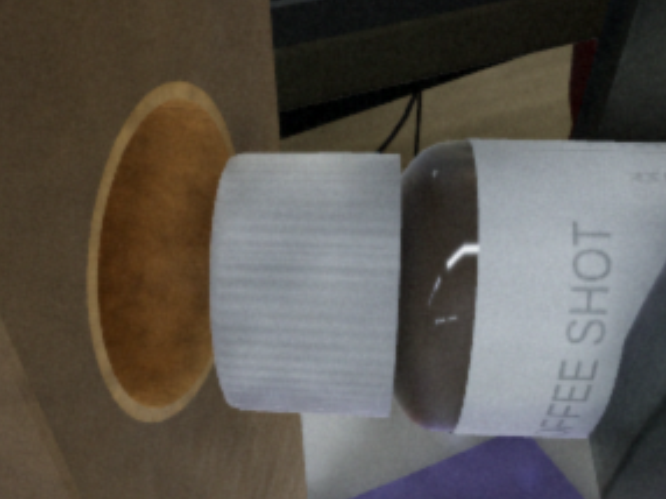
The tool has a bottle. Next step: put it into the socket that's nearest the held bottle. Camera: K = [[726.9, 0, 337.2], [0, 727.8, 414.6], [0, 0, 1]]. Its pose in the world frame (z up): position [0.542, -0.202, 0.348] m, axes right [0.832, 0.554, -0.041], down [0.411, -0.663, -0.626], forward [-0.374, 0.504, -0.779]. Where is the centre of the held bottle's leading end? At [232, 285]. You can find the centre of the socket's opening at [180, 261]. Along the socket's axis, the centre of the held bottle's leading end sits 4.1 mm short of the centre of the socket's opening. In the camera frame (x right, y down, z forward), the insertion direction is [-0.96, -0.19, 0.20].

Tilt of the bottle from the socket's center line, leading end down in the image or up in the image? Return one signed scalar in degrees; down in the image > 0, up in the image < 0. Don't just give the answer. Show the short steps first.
Leading end at [232, 285]
30 mm back along its center line: [590, 294]
If it were straight, that would be at [599, 344]
The difference has a component of 49.4 px up in the image
At about 12.78 px/mm, that's 49.4 / 12.78 = 3.9 mm
Its rear end leans asin(3.9 / 30) = 7° that way, so its leading end points down in the image
Final answer: +7
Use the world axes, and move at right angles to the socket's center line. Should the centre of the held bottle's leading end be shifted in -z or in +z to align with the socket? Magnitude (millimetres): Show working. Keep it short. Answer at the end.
Move down in the image ≈ -1.3 mm, along [0.21, -0.65, -0.73]
Move away from the camera ≈ -1.9 mm, along [-0.22, 0.69, -0.68]
z: -1.3 × -0.73 + -1.9 × -0.68 = 2.2 mm
Final answer: +z, 2.2 mm
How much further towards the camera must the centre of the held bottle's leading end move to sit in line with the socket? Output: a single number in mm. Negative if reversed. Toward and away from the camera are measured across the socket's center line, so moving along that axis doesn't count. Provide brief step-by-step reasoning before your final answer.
Leading end at [232, 285], socket at [180, 261]
Gap along the axis ≈ 4.1 mm
Pushed straight in, it lands at [188, 277]
Its miss has a component of 9.9 px away from the camera
Scale that way ≈ 5.17 px/mm
Offset = 9.9 / 5.17 = 1.9 mm
Final answer: +1.9
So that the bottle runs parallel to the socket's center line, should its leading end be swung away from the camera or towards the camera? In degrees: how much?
away, 11°
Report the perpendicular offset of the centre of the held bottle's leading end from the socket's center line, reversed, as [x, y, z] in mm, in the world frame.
[0.2, -0.5, 2.2]
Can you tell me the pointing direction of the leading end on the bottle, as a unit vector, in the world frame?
[-0.86, -0.52, 0.04]
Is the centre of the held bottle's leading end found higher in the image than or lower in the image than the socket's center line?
lower
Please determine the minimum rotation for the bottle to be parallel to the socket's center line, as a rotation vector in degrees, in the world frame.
[1, -2, -13]
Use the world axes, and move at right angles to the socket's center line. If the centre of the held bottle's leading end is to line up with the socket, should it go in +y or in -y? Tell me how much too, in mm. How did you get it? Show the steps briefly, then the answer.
Move down in the image ≈ -1.3 mm, along [0.21, -0.65, -0.73]
Move away from the camera ≈ -1.9 mm, along [-0.22, 0.69, -0.68]
y: -1.3 × -0.65 + -1.9 × 0.69 = -0.5 mm
Final answer: -y, 0.5 mm
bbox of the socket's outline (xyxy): [97, 99, 237, 408]
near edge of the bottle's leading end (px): [206, 278]
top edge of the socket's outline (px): [199, 104]
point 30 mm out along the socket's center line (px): [549, 319]
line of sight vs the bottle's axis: 80°
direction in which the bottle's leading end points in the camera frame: [-1.00, -0.03, 0.03]
